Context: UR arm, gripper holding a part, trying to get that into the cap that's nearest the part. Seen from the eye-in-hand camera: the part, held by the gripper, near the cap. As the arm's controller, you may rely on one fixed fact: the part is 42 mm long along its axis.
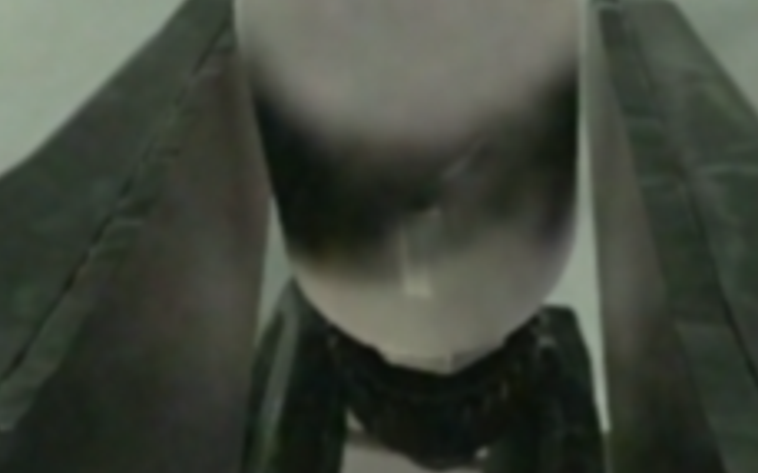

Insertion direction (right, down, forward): [0.01, 0.58, 0.82]
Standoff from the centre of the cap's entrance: 0.3 cm
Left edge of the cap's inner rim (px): [341, 314]
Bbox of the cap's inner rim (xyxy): [342, 227, 523, 394]
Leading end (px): [437, 298]
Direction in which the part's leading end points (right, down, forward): [0.03, 0.58, 0.81]

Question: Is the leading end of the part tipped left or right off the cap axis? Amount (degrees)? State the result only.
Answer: 1 degree right
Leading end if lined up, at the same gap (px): [431, 293]
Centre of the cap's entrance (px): [432, 308]
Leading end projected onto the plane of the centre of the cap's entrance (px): [438, 313]

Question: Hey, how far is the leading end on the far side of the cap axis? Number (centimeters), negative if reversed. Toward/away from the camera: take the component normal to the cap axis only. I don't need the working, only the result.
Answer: 0.0

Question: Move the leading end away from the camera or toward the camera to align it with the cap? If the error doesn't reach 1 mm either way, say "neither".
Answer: neither
